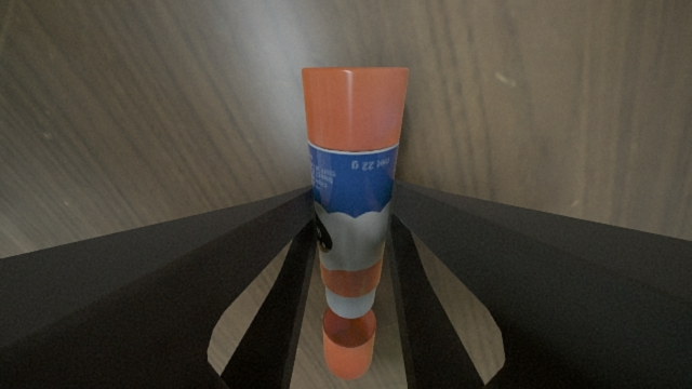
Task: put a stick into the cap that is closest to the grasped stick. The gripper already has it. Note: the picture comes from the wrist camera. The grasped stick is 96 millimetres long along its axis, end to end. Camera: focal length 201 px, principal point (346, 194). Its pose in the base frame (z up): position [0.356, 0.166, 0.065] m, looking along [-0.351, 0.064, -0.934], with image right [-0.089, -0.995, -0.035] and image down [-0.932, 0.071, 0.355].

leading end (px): (350, 293)
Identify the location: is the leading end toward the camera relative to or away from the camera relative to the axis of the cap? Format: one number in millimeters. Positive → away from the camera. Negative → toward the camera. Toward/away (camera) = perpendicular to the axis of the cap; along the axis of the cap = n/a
+3.4
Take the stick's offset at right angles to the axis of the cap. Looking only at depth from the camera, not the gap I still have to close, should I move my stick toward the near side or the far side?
Toward the near side.
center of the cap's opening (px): (349, 319)
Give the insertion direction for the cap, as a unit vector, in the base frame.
[-0.99, 0.11, 0.00]
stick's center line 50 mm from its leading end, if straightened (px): (353, 201)
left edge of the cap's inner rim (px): (324, 318)
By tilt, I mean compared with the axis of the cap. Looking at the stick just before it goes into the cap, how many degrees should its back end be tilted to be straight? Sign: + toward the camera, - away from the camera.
-11°
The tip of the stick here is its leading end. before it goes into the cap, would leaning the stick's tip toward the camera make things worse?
no
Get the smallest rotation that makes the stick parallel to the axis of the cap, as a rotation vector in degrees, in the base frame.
[1, 11, -1]
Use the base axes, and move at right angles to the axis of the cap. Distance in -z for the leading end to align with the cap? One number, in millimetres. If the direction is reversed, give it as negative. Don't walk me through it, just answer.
-3.4
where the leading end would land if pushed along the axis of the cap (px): (349, 313)
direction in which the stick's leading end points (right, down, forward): [0.00, 0.85, 0.53]
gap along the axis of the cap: 13.9 mm
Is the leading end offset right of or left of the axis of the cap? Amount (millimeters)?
right, 0.1 mm
